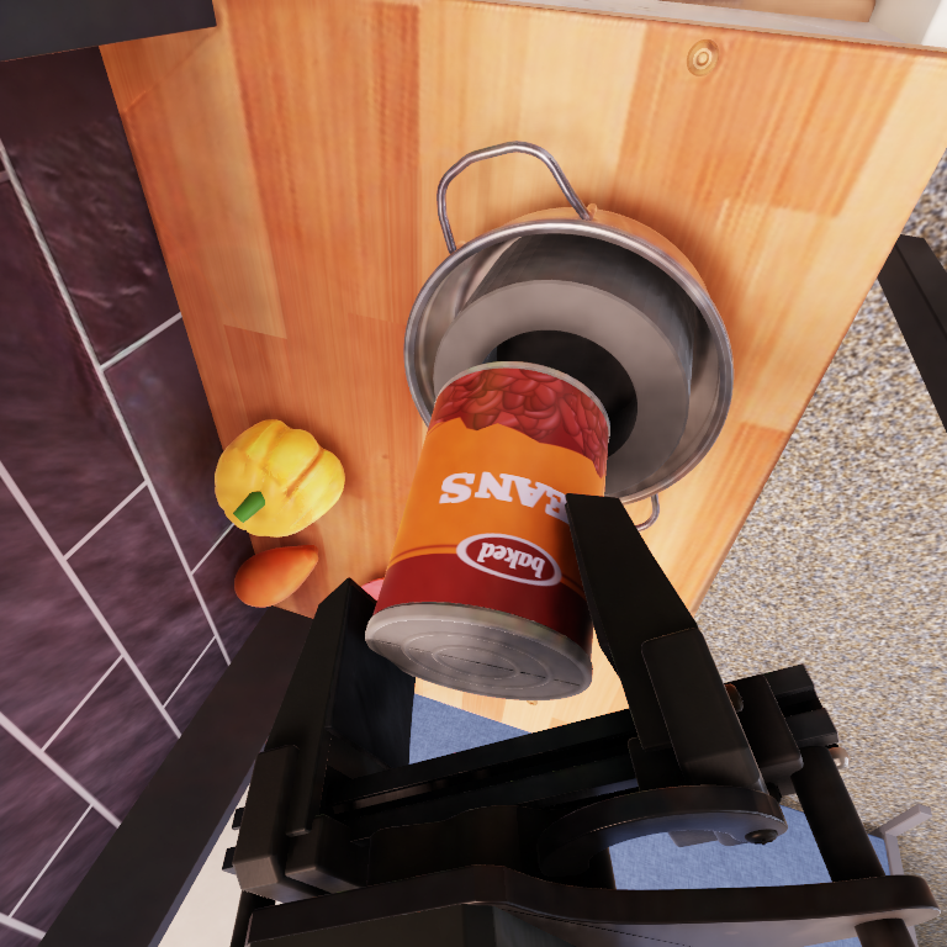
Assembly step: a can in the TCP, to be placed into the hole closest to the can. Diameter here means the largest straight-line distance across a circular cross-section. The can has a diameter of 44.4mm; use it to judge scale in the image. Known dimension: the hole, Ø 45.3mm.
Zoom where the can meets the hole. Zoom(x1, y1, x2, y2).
zoom(280, 260, 800, 780)
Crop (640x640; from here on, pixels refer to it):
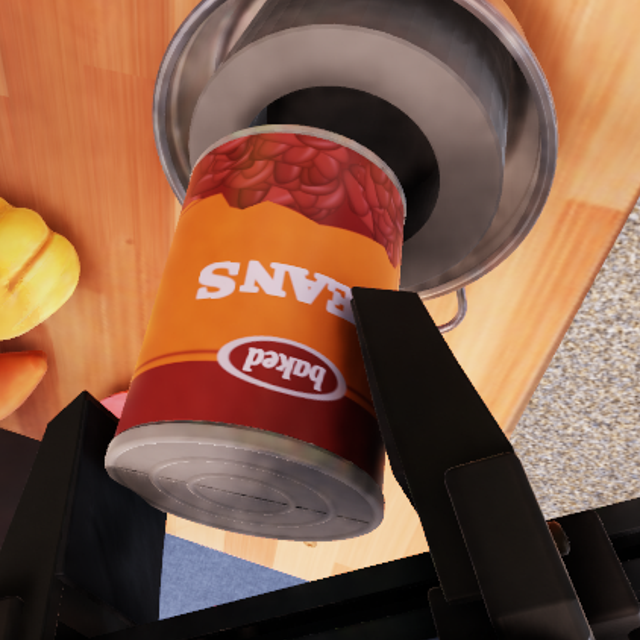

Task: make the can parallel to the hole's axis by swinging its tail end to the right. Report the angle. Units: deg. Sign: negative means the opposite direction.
-9

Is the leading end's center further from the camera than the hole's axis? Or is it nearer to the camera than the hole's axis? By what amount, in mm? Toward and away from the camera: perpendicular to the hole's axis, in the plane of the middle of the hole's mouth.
nearer, 3 mm

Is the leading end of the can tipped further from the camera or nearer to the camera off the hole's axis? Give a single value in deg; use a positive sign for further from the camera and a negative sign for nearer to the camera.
-11
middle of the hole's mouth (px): (335, 178)
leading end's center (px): (295, 202)
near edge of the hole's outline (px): (370, 93)
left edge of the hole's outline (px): (241, 142)
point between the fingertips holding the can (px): (252, 407)
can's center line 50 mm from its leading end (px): (253, 430)
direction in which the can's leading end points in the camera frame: [0.19, -0.80, 0.56]
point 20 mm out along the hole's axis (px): (315, 232)
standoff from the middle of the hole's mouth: 17 mm
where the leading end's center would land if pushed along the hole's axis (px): (314, 158)
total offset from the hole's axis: 7 mm
